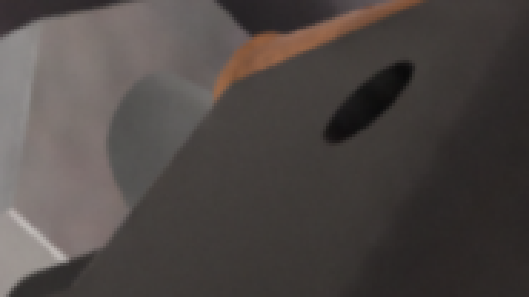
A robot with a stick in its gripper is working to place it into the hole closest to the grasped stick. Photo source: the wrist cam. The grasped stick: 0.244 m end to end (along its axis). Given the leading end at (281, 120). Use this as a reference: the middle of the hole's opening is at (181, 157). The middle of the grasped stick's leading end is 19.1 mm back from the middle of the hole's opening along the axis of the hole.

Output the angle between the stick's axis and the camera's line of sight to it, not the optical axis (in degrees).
32
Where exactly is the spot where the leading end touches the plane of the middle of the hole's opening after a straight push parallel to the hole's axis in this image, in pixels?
(184, 158)
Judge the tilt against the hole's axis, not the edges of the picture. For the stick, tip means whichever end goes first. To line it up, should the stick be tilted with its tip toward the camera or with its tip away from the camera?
Tilt it 7° with its tip toward the camera.
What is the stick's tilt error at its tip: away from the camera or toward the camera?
The tip is off by 7° away from the camera.
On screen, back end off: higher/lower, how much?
Lower, 3°
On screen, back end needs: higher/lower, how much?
Higher, 3°
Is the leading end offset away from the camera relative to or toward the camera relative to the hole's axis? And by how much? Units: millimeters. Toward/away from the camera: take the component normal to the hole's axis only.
0 mm
